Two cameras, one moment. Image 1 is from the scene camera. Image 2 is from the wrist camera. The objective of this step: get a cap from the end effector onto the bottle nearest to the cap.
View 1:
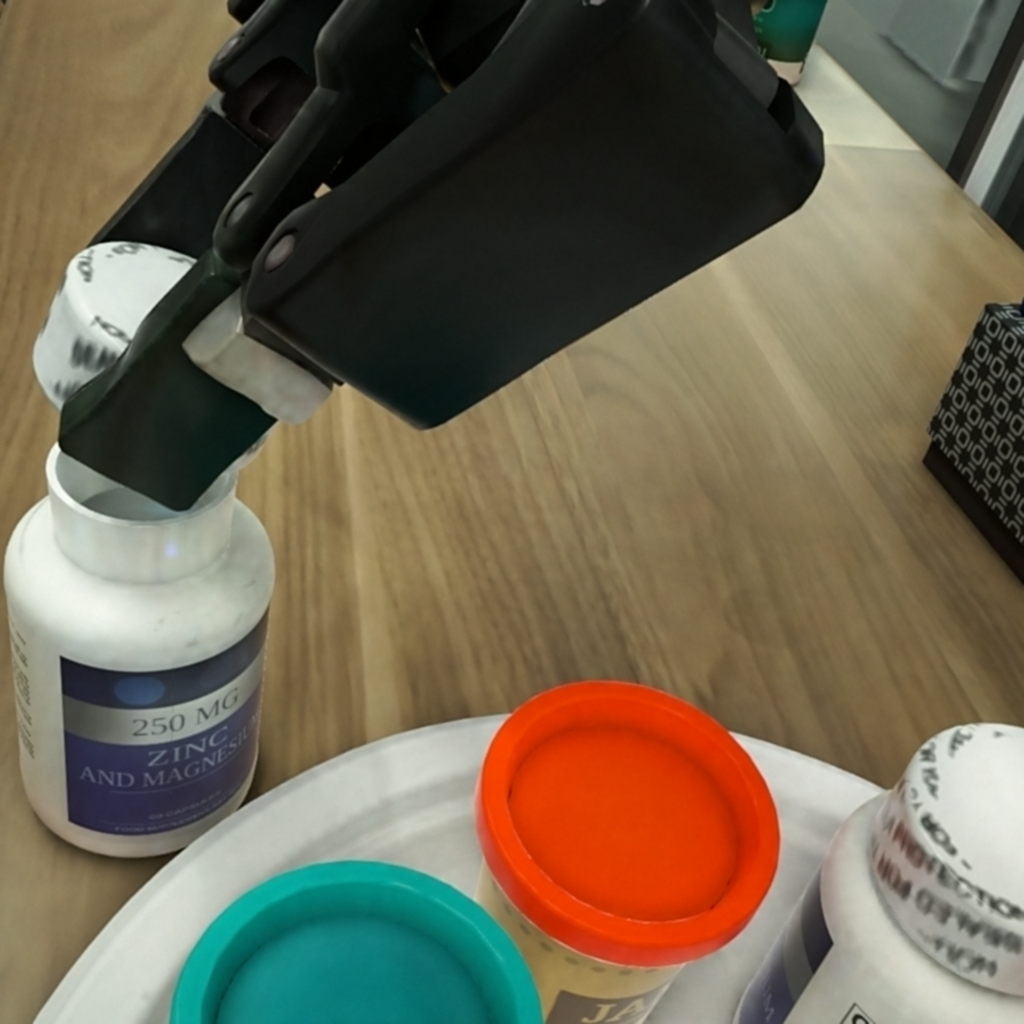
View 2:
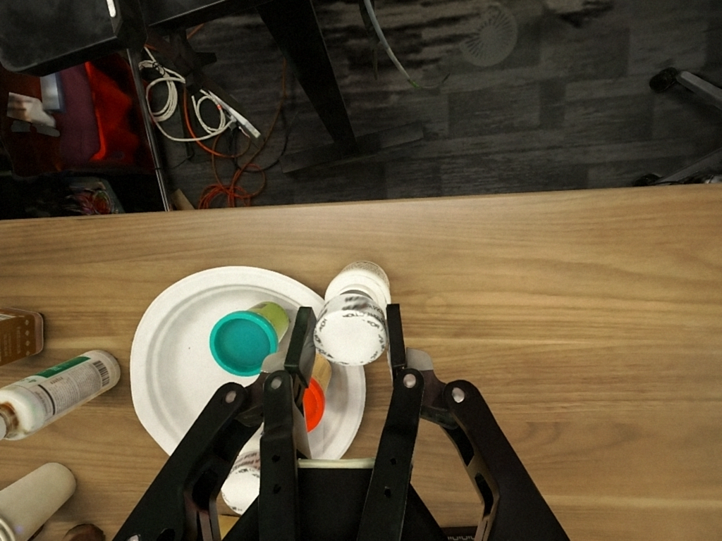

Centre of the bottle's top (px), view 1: [144, 465]
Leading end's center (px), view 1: [149, 401]
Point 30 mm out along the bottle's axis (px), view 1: [145, 312]
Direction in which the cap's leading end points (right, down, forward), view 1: [-0.52, 0.71, 0.47]
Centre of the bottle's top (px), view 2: [354, 311]
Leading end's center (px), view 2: [351, 319]
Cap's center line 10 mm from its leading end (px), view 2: [350, 331]
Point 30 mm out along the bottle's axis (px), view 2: [348, 328]
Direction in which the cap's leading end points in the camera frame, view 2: [0.03, -0.50, 0.87]
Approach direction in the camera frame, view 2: [0.08, -0.15, 0.99]
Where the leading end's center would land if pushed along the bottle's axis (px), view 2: [354, 312]
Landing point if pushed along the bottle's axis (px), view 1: [148, 466]
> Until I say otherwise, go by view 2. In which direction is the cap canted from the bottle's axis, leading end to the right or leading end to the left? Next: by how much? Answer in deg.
9° left
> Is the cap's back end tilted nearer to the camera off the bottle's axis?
No
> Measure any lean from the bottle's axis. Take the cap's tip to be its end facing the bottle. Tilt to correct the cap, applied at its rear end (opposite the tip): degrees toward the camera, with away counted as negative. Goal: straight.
20°
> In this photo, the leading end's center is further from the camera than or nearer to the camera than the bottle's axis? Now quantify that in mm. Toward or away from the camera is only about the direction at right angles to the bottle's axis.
0.6 mm further
